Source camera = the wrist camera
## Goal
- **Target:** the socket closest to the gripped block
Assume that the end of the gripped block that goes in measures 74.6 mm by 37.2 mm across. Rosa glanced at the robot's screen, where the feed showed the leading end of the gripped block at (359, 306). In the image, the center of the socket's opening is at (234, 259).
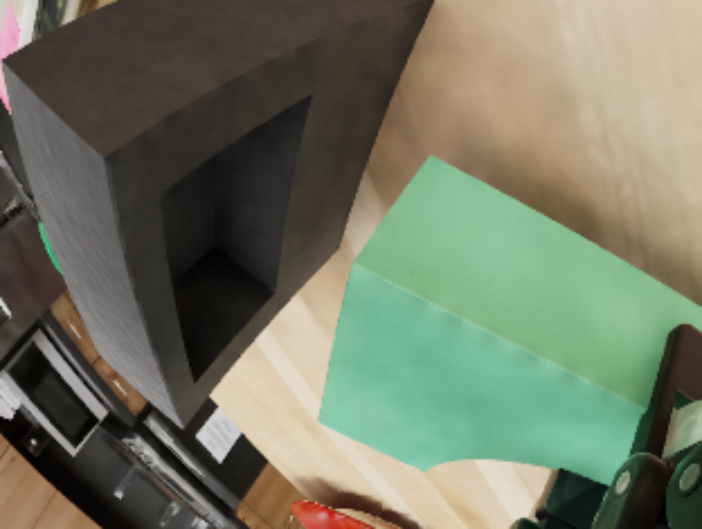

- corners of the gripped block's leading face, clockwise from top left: (430, 153), (364, 328), (315, 422), (351, 263)
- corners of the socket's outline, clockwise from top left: (159, 195), (312, 93), (275, 292), (194, 385)
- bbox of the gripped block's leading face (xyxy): [315, 153, 430, 422]
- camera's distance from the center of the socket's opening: 13.3 cm
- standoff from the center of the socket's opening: 33.1 mm
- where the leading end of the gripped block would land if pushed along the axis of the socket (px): (260, 234)

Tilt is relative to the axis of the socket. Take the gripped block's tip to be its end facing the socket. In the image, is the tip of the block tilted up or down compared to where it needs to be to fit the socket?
down

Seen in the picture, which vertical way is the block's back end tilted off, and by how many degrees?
Up, 8°

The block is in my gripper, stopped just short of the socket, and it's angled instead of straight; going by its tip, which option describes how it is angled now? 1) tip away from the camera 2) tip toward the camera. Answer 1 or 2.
2

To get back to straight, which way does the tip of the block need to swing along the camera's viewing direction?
Away from the camera

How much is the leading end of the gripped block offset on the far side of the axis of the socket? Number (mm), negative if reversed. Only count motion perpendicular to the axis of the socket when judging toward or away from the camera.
4.6

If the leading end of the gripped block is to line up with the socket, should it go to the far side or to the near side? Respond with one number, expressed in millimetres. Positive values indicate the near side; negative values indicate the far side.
4.6

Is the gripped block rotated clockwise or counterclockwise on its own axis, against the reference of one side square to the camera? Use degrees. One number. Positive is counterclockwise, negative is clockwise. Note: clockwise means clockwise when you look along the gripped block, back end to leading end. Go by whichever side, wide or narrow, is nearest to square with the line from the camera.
-34
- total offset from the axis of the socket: 10.1 mm
